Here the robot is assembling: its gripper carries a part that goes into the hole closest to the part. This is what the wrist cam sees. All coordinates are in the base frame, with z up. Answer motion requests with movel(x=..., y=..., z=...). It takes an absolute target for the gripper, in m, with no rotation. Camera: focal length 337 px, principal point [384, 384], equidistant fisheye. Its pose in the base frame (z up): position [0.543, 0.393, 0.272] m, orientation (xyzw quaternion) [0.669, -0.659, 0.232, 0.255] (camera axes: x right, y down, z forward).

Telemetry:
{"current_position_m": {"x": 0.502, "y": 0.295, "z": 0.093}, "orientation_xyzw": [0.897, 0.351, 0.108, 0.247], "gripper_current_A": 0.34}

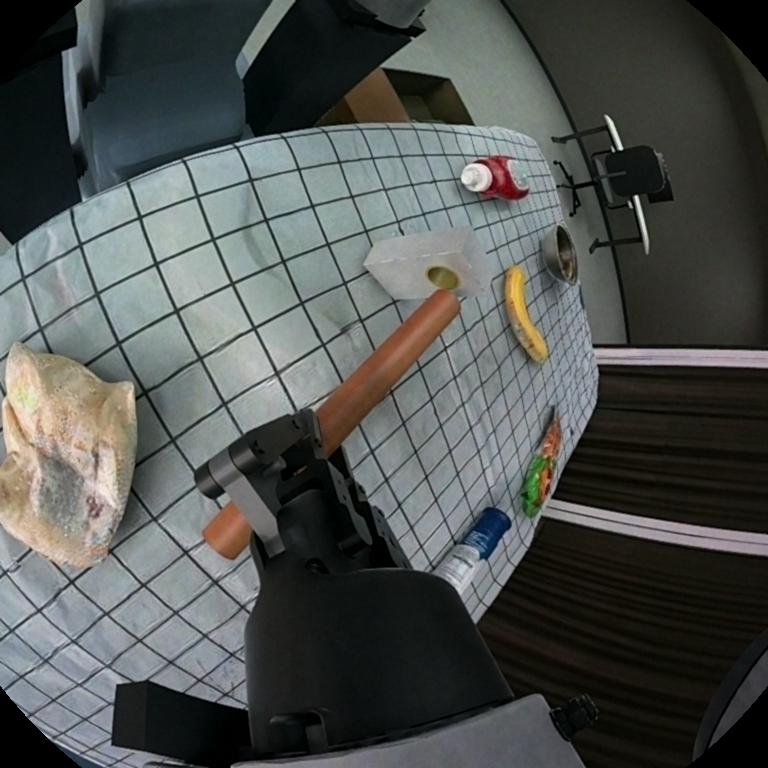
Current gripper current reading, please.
0.34 A
